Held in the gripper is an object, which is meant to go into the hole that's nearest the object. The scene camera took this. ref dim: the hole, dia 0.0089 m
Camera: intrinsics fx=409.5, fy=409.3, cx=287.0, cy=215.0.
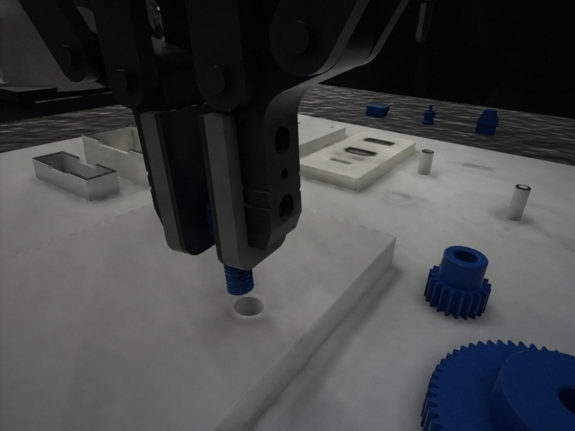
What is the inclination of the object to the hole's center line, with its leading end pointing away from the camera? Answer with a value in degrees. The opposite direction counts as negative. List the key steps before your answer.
If it were straight, the object would be seen about 54° from end-on
It's seen about 59° from end-on
Its top leans 59 - 54 = 5° farther from the camera, so its leading end points closer to the camera
Answer: -5

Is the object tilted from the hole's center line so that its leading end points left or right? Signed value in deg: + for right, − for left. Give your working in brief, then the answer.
Leading end at (240, 288)
10 mm back along its center line: (236, 257)
If it were straight, that would be at (240, 259)
The difference has a component of 4.4 px left
At about 3.63 px/mm, that's 4.4 / 3.63 = 1.2 mm
Its top leans asin(1.2 / 10) = 7° that way, so its leading end points right
Answer: +7

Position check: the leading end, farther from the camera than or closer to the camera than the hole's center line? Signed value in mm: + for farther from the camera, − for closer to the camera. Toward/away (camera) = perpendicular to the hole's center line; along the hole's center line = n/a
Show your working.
Leading end at (240, 288), hole at (249, 305)
Gap along the axis ≈ 9.3 mm
Pushed straight in, it lands at (240, 314)
Its miss has a component of 8.9 px closer to the camera
Scale that way ≈ 2.13 px/mm
Offset = 8.9 / 2.13 = 4.2 mm
Answer: -4.2
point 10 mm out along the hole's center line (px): (249, 278)
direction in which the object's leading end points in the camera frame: [0.08, 0.93, 0.37]
